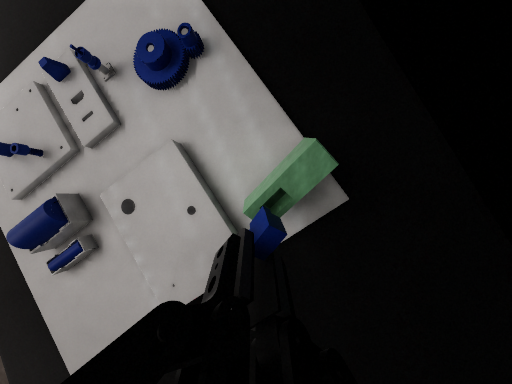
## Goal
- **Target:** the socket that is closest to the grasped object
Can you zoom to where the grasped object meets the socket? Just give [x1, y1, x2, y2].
[210, 160, 320, 270]
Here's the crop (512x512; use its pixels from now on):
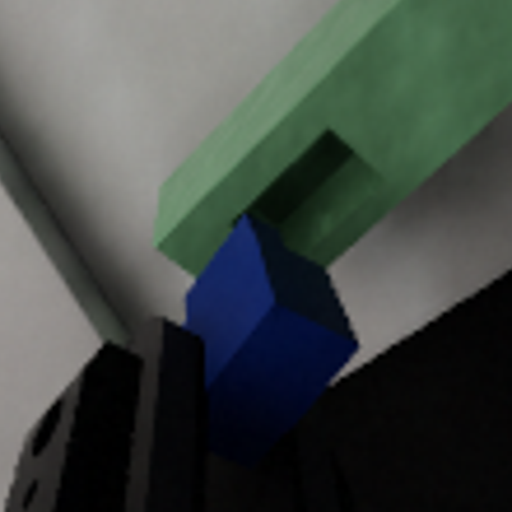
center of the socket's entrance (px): (307, 202)
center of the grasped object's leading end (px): (236, 267)
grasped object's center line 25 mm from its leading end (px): (263, 384)
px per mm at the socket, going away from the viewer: 5.7
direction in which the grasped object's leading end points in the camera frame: [-0.09, -0.38, 0.92]
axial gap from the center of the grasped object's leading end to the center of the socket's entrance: 9.8 mm
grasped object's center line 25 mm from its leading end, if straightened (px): (246, 380)
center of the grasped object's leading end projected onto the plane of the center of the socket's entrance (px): (233, 235)
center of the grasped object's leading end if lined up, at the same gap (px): (316, 231)
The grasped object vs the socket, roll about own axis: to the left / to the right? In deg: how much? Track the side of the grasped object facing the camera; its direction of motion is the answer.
left, 9°
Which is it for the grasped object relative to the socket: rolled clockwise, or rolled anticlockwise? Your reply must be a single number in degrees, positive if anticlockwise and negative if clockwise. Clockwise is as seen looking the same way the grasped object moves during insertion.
9
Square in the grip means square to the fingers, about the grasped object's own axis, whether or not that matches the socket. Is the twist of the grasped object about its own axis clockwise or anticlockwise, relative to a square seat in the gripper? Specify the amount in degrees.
anticlockwise, 1°
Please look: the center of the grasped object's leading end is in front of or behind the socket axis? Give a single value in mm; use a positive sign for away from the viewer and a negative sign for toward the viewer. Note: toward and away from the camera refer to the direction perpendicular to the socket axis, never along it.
3.3
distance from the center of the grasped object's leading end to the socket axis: 13.0 mm
